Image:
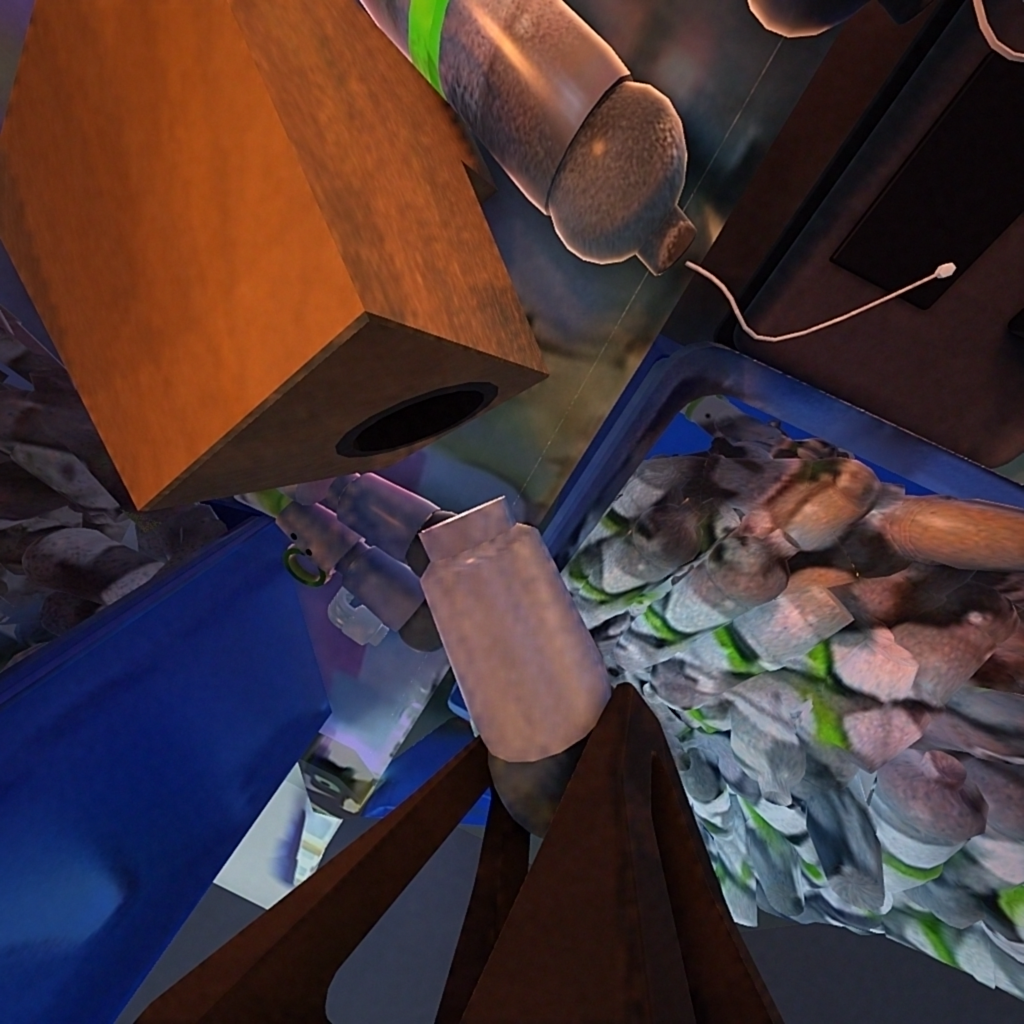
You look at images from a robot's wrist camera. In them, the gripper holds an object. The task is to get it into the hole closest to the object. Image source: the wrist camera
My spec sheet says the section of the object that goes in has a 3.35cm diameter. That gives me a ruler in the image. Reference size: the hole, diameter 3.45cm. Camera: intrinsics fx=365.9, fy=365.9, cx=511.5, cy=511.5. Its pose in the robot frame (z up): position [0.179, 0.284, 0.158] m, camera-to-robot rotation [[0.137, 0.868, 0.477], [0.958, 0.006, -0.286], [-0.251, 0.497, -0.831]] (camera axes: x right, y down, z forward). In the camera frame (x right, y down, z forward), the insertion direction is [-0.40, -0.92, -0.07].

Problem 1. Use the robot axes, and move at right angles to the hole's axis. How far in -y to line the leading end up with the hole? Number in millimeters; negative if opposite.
2.9
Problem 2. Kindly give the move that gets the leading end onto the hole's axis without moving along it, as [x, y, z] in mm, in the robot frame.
[2.9, -2.9, -5.1]
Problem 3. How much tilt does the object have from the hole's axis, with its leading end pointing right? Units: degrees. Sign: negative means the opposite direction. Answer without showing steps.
0
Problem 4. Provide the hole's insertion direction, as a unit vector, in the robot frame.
[-0.88, -0.37, -0.30]
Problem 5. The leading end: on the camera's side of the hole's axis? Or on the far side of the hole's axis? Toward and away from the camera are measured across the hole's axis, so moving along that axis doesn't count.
Camera's side
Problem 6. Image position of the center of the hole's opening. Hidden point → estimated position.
[421, 423]
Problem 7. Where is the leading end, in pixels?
[462, 514]
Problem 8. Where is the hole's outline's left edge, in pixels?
[354, 449]
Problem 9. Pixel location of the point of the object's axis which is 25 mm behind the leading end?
[504, 609]
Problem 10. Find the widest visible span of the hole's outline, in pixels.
140
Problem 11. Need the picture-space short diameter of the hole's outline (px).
36
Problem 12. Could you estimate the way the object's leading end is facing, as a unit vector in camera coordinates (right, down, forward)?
[-0.39, -0.92, -0.07]
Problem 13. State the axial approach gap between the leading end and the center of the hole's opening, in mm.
24.8
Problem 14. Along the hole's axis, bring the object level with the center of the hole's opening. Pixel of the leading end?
[419, 416]
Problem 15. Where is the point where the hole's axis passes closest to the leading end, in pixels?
[461, 514]
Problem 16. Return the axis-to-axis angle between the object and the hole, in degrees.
0
